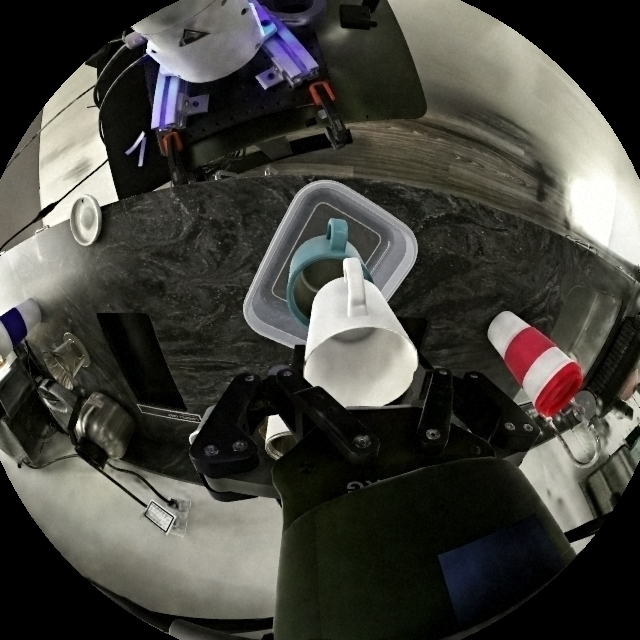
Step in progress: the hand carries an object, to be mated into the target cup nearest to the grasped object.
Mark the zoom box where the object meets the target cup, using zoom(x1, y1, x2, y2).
zoom(270, 210, 440, 380)
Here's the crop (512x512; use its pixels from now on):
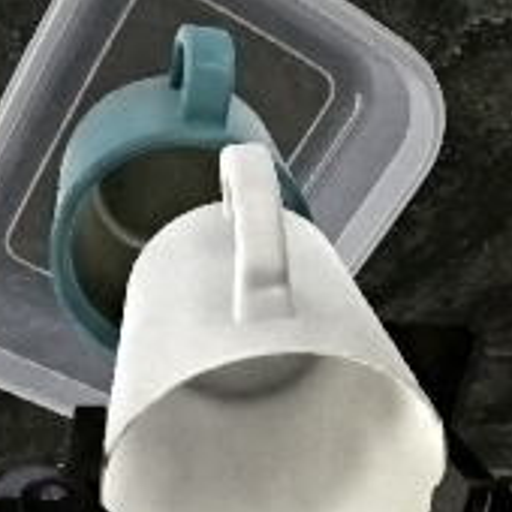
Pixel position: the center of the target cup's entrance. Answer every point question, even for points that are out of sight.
(184, 262)
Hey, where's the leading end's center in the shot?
(236, 302)
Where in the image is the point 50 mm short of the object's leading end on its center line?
(258, 403)
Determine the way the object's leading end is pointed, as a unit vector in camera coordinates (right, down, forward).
[0.00, -0.51, 0.86]
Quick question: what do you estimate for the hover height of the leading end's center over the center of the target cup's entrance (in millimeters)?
10 mm
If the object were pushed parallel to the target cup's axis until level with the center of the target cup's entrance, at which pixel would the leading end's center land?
(232, 286)
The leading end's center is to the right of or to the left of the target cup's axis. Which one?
Right
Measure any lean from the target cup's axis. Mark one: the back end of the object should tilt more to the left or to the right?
right
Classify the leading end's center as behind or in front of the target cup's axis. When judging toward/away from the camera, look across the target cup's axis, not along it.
Behind
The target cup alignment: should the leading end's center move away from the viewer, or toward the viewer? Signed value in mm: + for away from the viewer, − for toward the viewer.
-12
